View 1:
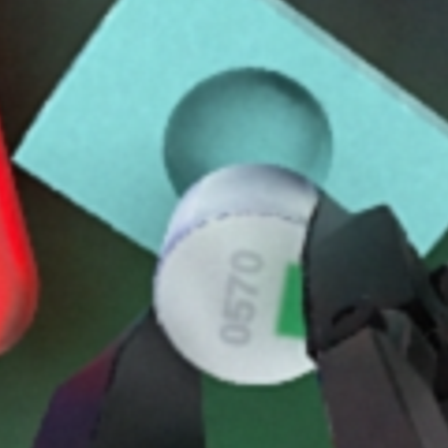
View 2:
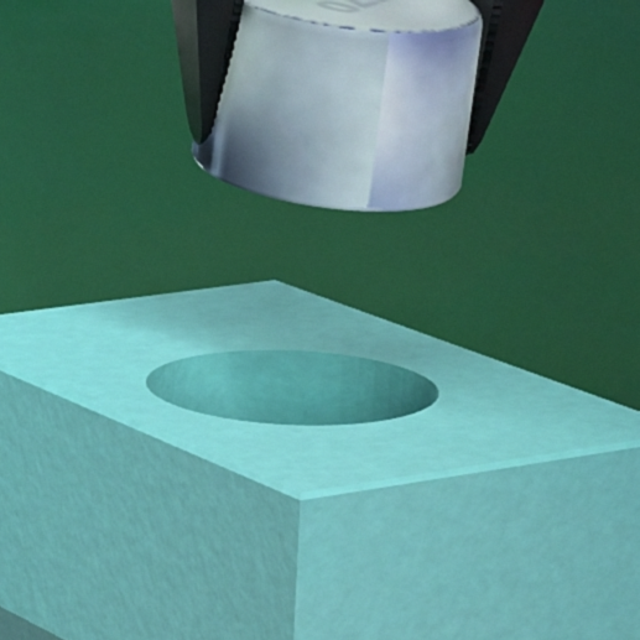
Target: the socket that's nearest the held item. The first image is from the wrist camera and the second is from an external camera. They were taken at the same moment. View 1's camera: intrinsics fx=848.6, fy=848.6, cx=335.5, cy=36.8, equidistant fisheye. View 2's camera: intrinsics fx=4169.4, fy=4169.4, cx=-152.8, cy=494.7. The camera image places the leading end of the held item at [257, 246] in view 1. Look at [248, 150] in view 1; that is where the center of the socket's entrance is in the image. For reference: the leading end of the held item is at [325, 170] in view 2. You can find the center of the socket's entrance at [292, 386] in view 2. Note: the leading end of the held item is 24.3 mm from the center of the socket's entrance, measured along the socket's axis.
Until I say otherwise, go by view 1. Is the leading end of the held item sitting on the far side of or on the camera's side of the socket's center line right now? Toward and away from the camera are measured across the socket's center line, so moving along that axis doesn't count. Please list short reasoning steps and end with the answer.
View 1: leading end at [257, 246], socket at [248, 150]
View 2: leading end at [325, 170], socket at [292, 386]
Let g be the gap along the axis, d the offset away from view 1's camera, and s the offset to the right in view 1
s ≈ -1.3 mm
In view 1 it looks 17.2 mm out along the axis: 0.35 g + 0.94 d + 0.01 s = 17.2
In view 2 it looks 25.8 mm out along the axis: 0.97 g + 0.25 d + 0.04 s = 25.8
Solving: g = 24.3 mm, d = 9.3 mm
=> Far side
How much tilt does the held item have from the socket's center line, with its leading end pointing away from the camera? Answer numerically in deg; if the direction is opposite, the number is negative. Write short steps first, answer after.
If it were straight, the held item would be seen about 27° from end-on
It's seen about 25° from end-on
Its tail end leans 27 - 25 = 2° towards the camera, so its leading end points away from the camera
=> 2
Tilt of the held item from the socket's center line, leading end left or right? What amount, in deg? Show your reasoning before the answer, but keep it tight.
Leading end at [257, 246]
20 mm back along its center line: [252, 299]
If it were straight, that would be at [266, 303]
The difference has a component of 13.3 px left
At about 6.36 px/mm, that's 13.3 / 6.36 = 2.1 mm
Its tail end leans asin(2.1 / 20) = 6° that way, so its leading end points right
=> Right, 6 degrees
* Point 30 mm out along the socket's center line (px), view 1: [258, 212]
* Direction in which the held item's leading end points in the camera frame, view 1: [-0.05, -0.18, 0.98]
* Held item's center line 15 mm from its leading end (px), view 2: [343, 48]
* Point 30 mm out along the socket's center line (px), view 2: [303, 138]
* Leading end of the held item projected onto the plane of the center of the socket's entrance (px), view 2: [316, 368]
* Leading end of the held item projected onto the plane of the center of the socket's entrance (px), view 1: [248, 193]
